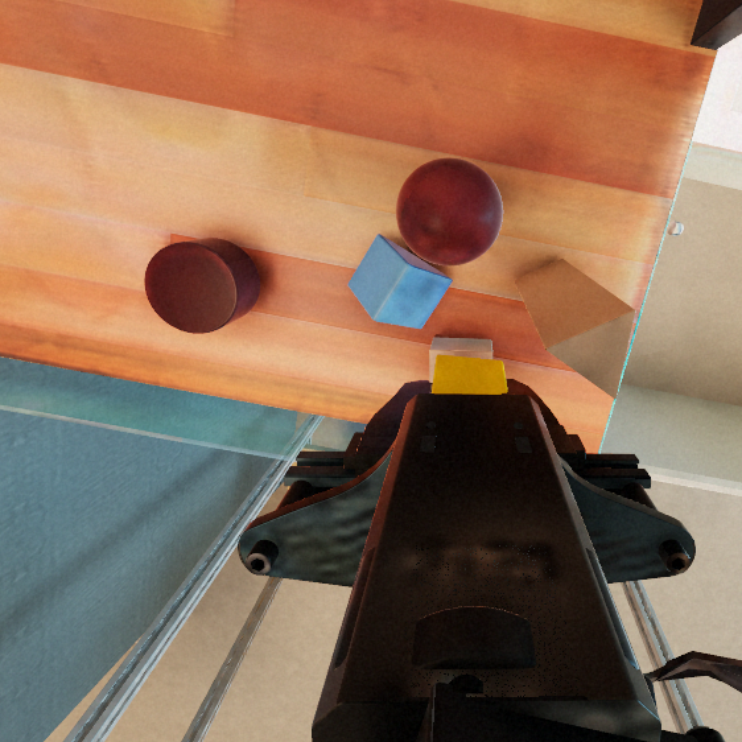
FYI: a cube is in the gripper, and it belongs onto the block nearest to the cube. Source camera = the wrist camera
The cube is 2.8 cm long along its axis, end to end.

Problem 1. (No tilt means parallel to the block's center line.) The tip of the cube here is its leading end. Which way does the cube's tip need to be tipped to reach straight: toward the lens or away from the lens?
Away from the lens, by 11°.
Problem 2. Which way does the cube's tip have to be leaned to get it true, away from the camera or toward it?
Away
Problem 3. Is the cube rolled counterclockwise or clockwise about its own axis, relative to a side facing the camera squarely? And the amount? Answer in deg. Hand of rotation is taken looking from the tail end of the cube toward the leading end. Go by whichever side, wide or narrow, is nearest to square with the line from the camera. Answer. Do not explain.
Clockwise, 7°
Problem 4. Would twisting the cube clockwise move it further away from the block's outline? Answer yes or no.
Yes
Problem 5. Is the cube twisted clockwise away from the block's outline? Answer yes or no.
Yes
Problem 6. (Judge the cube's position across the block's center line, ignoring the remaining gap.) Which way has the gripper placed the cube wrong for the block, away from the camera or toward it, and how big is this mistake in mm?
Toward the camera, 2 mm.
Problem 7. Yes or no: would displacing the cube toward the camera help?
No
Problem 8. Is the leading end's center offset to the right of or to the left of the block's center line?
Right
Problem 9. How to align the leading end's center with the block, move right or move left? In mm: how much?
Left, 3 mm
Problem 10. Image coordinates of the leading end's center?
[465, 383]
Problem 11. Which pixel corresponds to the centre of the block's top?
[460, 380]
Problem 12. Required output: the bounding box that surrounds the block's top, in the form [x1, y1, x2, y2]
[428, 349, 493, 409]
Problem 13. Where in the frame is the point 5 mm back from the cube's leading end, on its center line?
[465, 391]
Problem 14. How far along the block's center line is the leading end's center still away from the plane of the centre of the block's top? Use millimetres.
6 mm
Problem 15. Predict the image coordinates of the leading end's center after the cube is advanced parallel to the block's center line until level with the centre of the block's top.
[466, 376]
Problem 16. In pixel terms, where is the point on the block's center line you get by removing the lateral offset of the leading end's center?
[459, 387]
